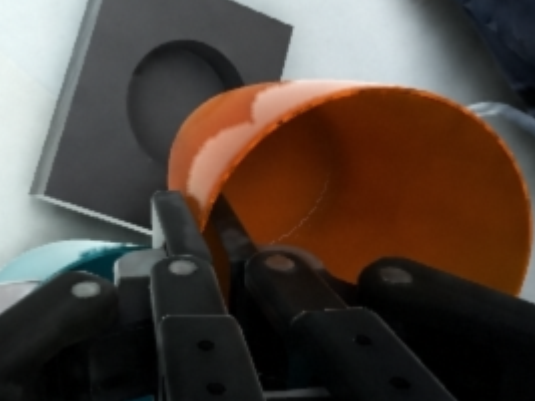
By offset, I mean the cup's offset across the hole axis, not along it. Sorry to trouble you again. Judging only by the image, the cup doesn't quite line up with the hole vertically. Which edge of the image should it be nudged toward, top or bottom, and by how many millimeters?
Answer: Top, 25.2 mm
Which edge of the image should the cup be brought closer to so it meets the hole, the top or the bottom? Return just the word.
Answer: top
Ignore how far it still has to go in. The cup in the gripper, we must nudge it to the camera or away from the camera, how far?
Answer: Away from the camera, 23.3 mm.
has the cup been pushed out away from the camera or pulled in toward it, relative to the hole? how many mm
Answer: pulled in toward the camera, 23.3 mm
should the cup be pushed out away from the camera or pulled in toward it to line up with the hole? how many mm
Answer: pushed out away from the camera, 23.3 mm
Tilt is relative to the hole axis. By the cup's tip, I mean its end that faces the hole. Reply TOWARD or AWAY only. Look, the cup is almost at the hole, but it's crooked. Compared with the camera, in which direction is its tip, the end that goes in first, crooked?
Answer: AWAY
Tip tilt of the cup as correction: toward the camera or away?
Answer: As correction, the tip should be tilted 15.2° toward the camera.
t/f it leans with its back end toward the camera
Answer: true
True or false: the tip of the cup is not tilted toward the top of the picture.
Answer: False
